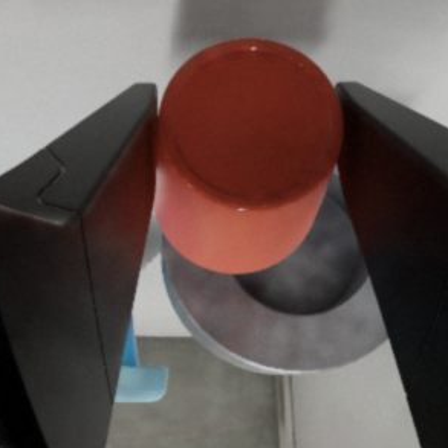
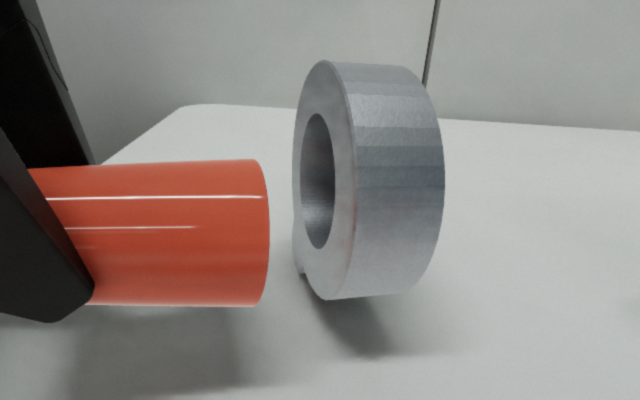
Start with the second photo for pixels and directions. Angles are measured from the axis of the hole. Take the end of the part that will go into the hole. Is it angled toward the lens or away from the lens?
Away from the lens
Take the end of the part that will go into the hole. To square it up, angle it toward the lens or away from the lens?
Toward the lens
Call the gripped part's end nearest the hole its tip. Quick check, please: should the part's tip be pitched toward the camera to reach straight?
Yes
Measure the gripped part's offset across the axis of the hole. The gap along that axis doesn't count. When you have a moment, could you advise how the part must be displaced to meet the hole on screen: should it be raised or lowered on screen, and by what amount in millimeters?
Raised, 14.7 mm
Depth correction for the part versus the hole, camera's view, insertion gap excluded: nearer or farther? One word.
farther
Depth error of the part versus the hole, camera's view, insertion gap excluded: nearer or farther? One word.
nearer
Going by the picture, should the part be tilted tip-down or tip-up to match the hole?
tip-up
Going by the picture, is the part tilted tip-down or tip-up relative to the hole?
tip-down
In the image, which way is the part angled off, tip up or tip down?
Tip down
